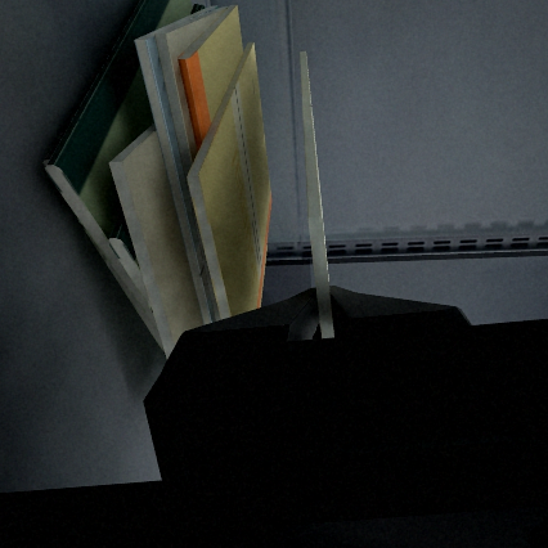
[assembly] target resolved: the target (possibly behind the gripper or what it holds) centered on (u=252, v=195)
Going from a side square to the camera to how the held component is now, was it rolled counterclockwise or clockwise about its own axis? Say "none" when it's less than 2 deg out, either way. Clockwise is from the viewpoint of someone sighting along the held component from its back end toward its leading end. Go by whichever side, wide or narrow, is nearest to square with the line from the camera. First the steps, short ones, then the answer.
Across its leading end, its midline runs from x=302, y=103 to x=322, y=297
Square to the camera, that would run from x=303, y=100 to x=325, y=331
So it's rolled about 35° counterclockwise
So: Counterclockwise
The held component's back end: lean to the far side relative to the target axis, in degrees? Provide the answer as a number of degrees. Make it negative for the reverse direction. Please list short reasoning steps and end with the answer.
If it were straight, the held component would be seen about 90° from end-on
It's seen about 89° from end-on
Its back end leans 90 - 89 = 1° to the near side, so its leading end points to the far side
So: -1
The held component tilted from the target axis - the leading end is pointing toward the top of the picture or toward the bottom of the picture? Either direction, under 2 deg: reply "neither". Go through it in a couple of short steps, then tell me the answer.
Leading end at x=314, y=217
10 mm back along its center line: x=336, y=215
If it were straight, that would be at x=336, y=216
The difference has a component of 1.3 px toward the top of the picture
At about 2.26 px/mm, that's 1.3 / 2.26 = 0.6 mm
Its back end leans asin(0.6 / 10) = 3° that way, so its leading end points toward the bottom of the picture
So: Down
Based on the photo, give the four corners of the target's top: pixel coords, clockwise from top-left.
x=254, y=40, x=272, y=203, x=250, y=400, x=199, y=175
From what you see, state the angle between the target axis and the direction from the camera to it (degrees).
82 deg
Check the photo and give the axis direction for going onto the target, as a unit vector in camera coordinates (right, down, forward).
[-1.00, 0.04, 0.01]
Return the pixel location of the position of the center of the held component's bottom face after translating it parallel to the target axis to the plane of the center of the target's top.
x=249, y=219
